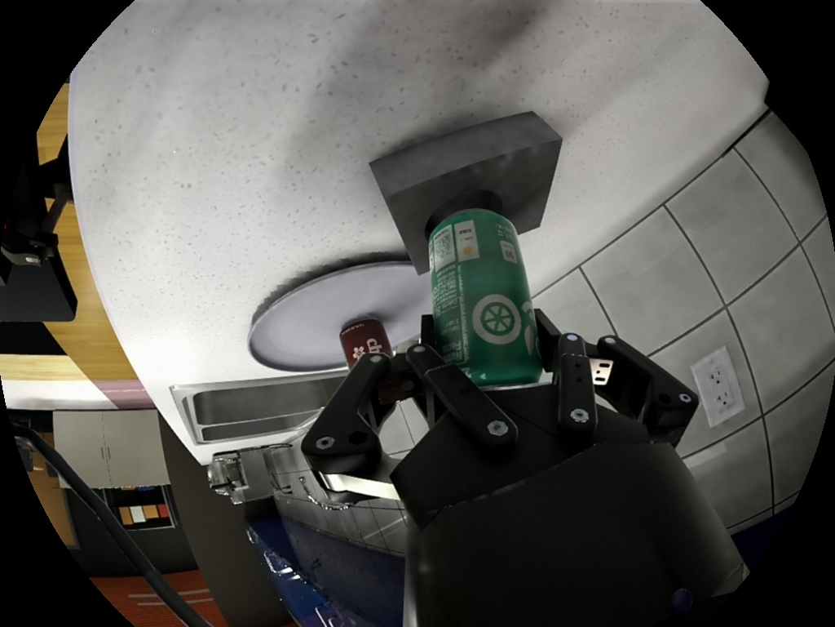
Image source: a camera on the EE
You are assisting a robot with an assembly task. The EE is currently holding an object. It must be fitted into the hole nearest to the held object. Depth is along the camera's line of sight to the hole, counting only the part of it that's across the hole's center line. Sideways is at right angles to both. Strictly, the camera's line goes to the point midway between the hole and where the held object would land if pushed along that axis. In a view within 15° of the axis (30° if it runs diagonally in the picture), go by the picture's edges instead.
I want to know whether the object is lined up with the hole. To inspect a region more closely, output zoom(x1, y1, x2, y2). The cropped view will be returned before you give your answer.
zoom(350, 170, 640, 460)
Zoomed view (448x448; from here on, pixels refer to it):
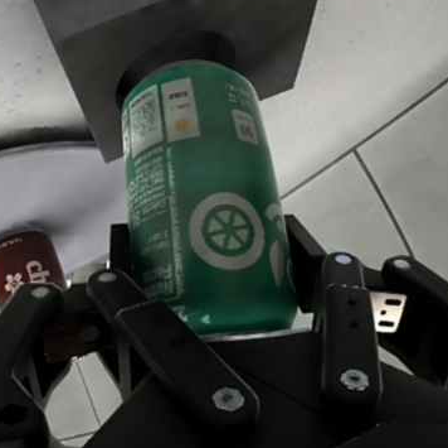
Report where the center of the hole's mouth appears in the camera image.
(177, 79)
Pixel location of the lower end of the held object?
(187, 94)
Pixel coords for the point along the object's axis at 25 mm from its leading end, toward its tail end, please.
(195, 144)
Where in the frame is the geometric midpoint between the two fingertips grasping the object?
(201, 237)
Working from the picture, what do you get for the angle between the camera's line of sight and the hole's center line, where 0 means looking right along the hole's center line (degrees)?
57
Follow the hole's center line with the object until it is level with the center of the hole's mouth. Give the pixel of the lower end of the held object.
(178, 78)
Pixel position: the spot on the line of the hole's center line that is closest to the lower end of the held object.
(186, 95)
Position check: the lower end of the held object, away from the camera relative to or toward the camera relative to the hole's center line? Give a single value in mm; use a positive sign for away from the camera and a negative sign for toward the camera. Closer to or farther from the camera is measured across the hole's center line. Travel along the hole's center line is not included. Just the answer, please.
0.0
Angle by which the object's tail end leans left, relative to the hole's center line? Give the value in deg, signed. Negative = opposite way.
+17
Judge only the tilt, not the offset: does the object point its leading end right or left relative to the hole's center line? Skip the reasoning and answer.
right
